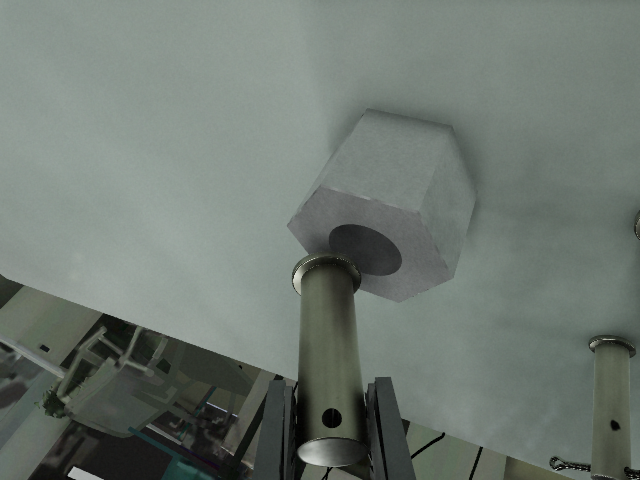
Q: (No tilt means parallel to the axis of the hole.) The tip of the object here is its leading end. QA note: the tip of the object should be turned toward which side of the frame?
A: Right
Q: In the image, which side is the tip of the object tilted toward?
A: Left
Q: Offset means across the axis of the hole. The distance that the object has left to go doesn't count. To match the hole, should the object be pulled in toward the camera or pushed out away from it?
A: Pulled in
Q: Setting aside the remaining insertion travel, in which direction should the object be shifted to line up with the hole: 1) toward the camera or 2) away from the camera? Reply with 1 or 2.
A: 1
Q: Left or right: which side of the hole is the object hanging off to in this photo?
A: left
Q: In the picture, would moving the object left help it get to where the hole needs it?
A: No
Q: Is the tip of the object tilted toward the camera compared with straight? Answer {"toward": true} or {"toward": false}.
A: {"toward": false}
